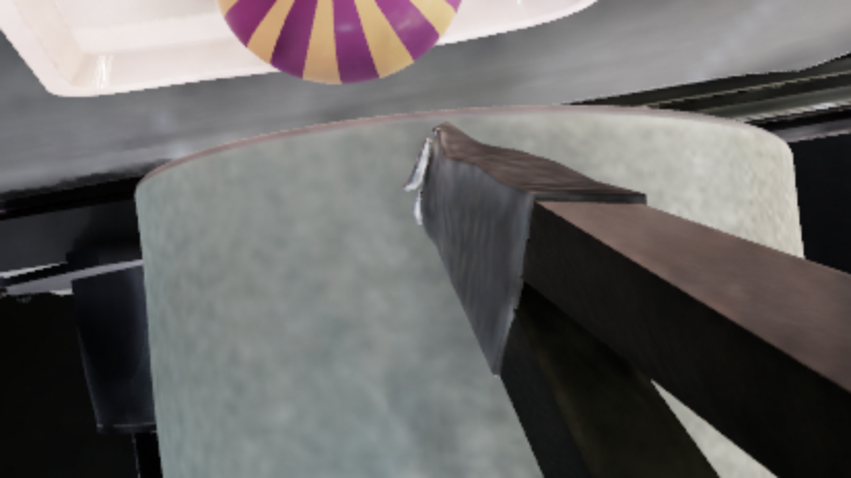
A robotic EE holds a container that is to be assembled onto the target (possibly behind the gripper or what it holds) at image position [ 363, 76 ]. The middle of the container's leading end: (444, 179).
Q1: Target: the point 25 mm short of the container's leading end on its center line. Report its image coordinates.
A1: (458, 307)
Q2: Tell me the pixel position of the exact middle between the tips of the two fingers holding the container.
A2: (423, 391)
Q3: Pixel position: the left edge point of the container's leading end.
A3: (146, 196)
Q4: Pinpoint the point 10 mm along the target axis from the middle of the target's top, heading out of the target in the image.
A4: (374, 121)
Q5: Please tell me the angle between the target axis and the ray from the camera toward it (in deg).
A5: 79
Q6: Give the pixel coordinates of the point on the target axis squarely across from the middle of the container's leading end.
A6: (389, 192)
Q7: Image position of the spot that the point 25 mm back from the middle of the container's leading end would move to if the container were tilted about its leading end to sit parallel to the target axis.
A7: (474, 306)
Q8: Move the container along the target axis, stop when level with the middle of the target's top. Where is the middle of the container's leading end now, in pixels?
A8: (415, 59)
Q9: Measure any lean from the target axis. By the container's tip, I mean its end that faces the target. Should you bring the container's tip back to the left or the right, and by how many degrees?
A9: The left, 7°
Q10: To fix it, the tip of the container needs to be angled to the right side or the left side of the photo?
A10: It needs to be angled to the left side.
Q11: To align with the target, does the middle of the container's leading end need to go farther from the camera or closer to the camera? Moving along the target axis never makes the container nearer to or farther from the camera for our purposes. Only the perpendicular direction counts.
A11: Farther
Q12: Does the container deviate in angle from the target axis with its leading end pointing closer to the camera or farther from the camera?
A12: Farther
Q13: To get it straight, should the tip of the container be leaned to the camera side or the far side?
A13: Lean it 5° to the camera side.
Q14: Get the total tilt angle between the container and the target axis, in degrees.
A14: 9
